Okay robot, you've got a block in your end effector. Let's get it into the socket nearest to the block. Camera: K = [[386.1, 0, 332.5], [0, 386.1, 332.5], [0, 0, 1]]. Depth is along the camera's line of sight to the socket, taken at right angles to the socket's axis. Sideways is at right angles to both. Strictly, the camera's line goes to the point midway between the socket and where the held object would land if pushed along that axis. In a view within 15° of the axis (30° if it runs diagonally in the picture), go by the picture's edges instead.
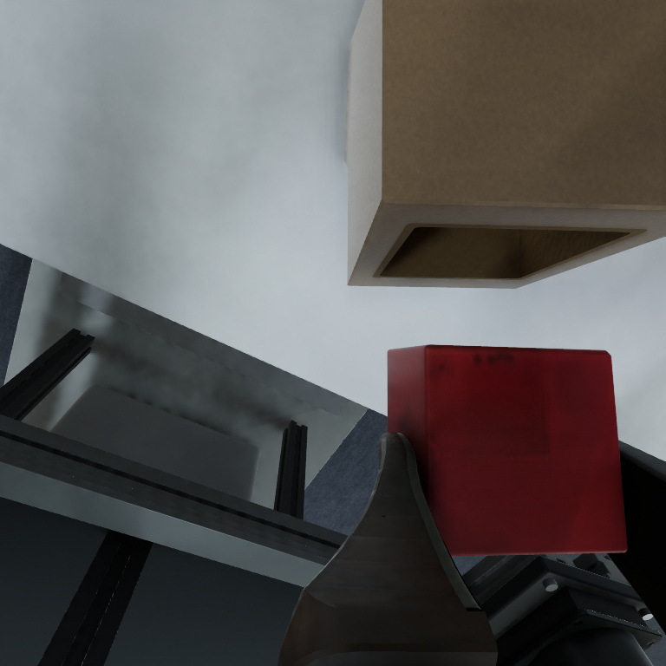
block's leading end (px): (480, 347)
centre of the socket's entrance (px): (479, 258)
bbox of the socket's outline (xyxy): [378, 226, 636, 278]
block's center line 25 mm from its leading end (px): (482, 429)
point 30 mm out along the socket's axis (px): (480, 357)
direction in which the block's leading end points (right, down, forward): [0.00, -1.00, 0.07]
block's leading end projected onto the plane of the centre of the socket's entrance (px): (479, 262)
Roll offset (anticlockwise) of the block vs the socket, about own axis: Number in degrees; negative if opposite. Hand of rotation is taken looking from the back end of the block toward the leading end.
-1
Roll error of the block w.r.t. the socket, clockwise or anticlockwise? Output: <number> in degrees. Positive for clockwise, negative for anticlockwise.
1
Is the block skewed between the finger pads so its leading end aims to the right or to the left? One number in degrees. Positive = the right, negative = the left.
1
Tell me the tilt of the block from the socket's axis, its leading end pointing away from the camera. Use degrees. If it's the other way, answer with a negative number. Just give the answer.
0
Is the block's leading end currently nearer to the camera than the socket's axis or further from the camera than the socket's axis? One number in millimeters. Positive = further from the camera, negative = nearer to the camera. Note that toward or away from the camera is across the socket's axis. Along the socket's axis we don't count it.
4.7
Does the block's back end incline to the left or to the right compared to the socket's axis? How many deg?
0 degrees
